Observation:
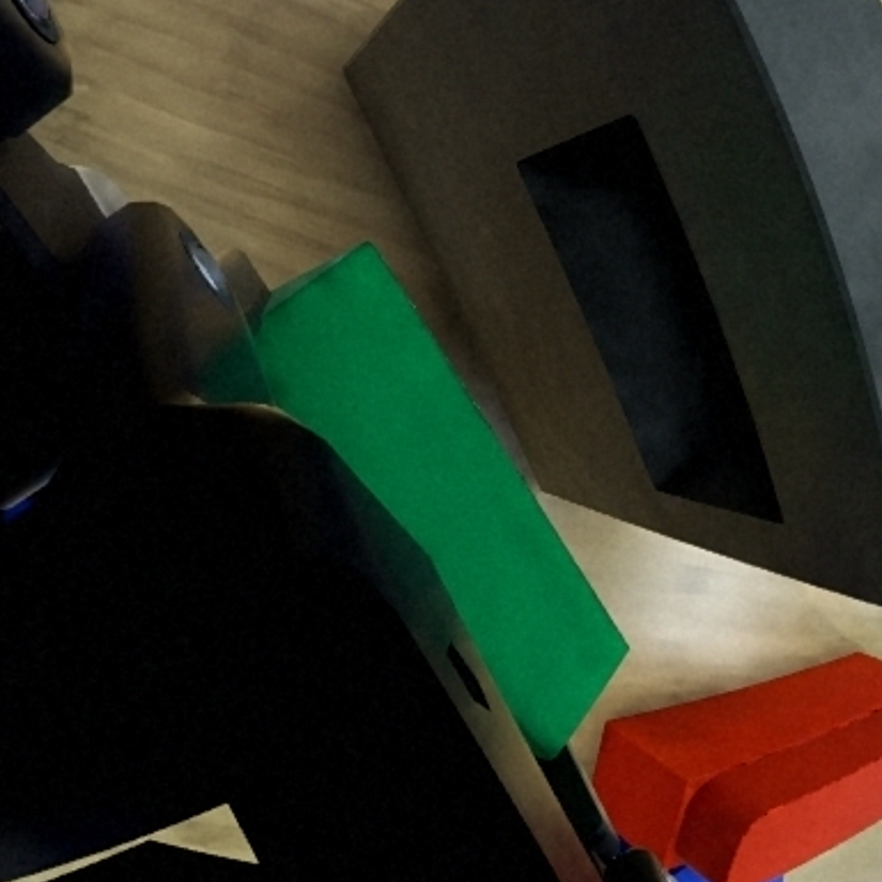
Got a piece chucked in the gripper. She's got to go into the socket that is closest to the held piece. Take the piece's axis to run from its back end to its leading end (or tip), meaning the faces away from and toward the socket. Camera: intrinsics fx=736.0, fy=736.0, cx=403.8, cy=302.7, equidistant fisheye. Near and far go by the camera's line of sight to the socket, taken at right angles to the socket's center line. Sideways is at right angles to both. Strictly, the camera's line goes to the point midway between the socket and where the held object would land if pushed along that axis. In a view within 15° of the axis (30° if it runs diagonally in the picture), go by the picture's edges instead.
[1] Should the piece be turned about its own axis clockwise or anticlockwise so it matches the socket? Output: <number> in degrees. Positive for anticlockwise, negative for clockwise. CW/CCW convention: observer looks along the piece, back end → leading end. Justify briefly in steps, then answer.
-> Across its leading end, its midline runs from (302, 274) to (549, 637)
Matched to the socket, that would run from (304, 273) to (546, 637)
So it's rolled about 1° anticlockwise
=> -1

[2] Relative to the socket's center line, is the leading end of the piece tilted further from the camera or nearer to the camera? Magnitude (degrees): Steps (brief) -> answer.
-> If it were straight, the piece would be seen about 76° from end-on
It's seen about 62° from end-on
Its back end leans 76 - 62 = 14° nearer to the camera, so its leading end points further from the camera
=> Further, 14°

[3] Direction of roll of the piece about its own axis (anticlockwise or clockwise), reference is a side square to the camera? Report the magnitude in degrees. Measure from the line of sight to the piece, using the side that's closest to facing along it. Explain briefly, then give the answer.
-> Across its leading end, its midline runs from (302, 274) to (549, 637)
Square to the camera, that would run from (270, 316) to (612, 634)
So it's rolled about 26° clockwise
=> Clockwise, 26°

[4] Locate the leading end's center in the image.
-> (438, 478)

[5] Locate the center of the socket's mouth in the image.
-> (651, 336)

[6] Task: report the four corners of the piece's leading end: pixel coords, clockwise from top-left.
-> (251, 300), (371, 238), (633, 650), (480, 624)

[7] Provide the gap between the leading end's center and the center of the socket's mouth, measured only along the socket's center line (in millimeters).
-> 39.5 mm

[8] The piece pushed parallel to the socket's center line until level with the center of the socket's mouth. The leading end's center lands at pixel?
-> (654, 336)

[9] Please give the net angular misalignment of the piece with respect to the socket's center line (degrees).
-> 20°
